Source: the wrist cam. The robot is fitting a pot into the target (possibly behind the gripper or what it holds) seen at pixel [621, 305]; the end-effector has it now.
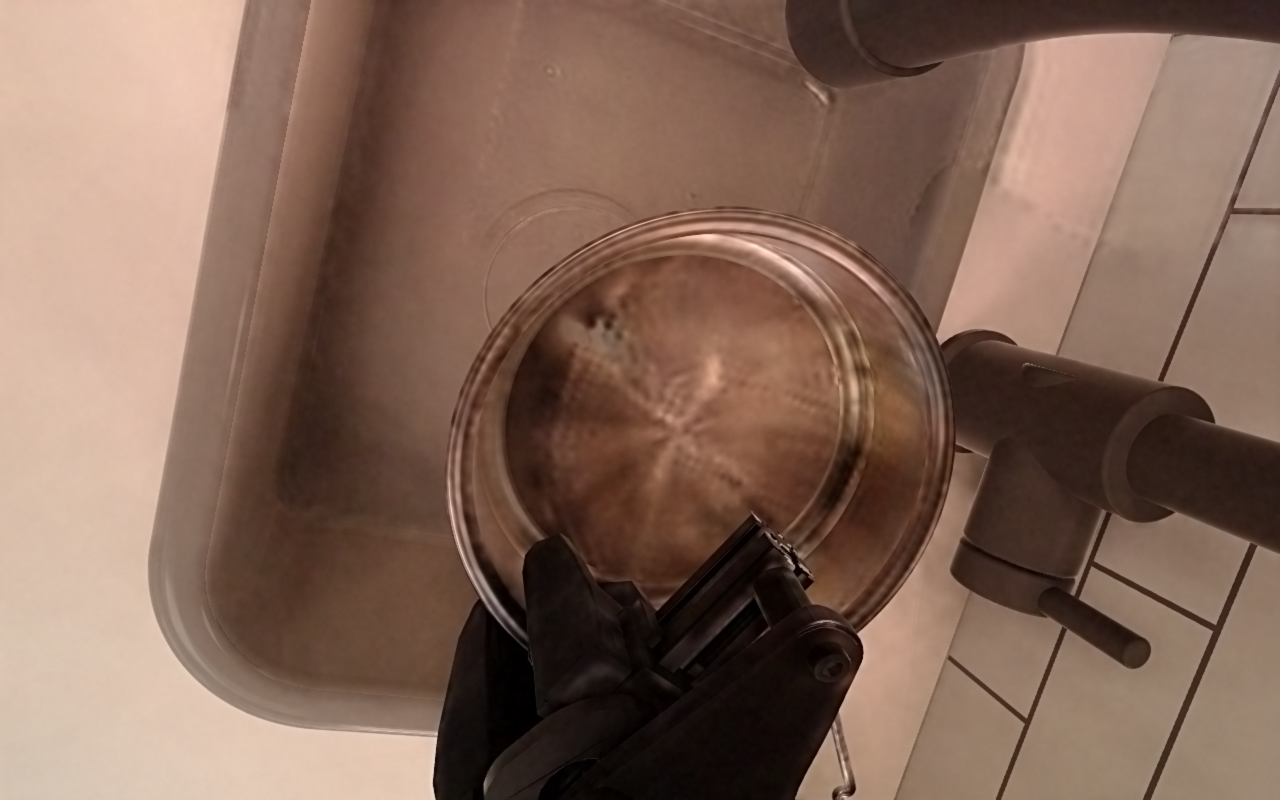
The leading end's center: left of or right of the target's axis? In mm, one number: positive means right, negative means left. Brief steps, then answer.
Leading end at [676, 426], target at [621, 305]
Gap along the axis ≈ 29.1 mm
Pushed straight in, it lands at [639, 395]
Its miss has a component of 17.6 px right
Scale that way ≈ 3.87 px/mm
Offset = 17.6 / 3.87 = 4.5 mm
Answer: 4.5
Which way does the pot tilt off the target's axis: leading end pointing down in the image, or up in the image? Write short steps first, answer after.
Leading end at [676, 426]
30 mm back along its center line: [715, 477]
If it were straight, that would be at [729, 469]
The difference has a component of 7.4 px down in the image
At about 5.08 px/mm, that's 7.4 / 5.08 = 1.5 mm
Its tail end leans asin(1.5 / 30) = 3° that way, so its leading end points up in the image
Answer: Up
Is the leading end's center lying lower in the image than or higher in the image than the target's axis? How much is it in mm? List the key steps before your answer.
Leading end at [676, 426], target at [621, 305]
Gap along the axis ≈ 29.1 mm
Pushed straight in, it lands at [639, 395]
Its miss has a component of 91.3 px down in the image
Scale that way ≈ 3.95 px/mm
Offset = 91.3 / 3.95 = 23.1 mm
Answer: 23.1 mm lower
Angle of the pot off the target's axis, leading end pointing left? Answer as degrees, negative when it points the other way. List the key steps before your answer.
Leading end at [676, 426]
30 mm back along its center line: [715, 477]
If it were straight, that would be at [729, 469]
The difference has a component of 14.0 px left
At about 5.02 px/mm, that's 14.0 / 5.02 = 2.8 mm
Its tail end leans asin(2.8 / 30) = 5° that way, so its leading end points right
Answer: -5
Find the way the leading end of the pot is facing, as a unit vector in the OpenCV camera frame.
[-0.20, -0.29, 0.94]
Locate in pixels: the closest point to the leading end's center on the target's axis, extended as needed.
[657, 323]
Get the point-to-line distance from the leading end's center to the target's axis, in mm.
23.5
